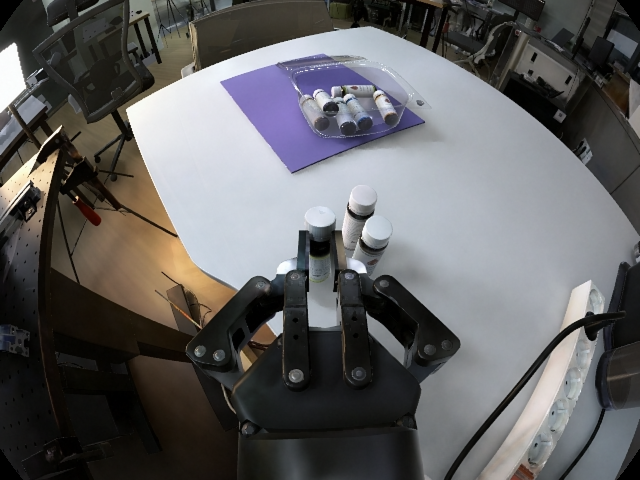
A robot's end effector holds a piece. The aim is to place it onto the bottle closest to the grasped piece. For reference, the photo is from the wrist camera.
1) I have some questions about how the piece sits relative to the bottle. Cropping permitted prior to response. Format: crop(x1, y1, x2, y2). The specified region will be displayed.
crop(260, 170, 360, 270)
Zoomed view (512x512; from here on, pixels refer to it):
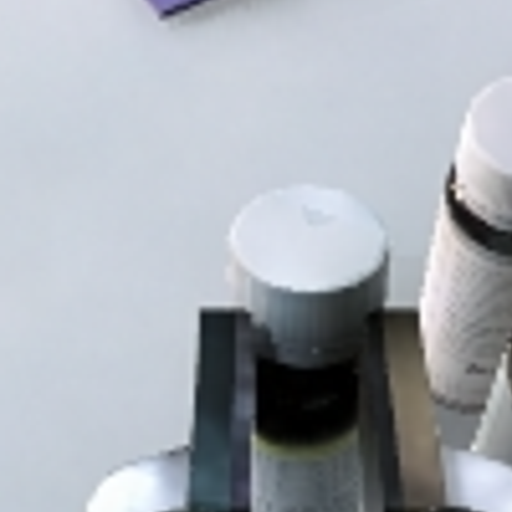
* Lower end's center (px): (306, 310)
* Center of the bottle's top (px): (303, 341)
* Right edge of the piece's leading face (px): (384, 314)
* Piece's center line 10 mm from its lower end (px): (309, 256)
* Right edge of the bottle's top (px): (359, 344)
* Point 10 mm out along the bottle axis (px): (305, 306)
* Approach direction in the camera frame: [-0.03, 0.47, 0.88]
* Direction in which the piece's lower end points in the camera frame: [-0.03, 0.69, 0.73]
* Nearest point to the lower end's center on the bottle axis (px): (304, 313)
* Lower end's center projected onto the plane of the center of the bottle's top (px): (305, 339)
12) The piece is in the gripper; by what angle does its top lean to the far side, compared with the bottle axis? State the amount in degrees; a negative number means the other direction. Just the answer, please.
+15
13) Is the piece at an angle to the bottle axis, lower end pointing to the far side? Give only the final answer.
No
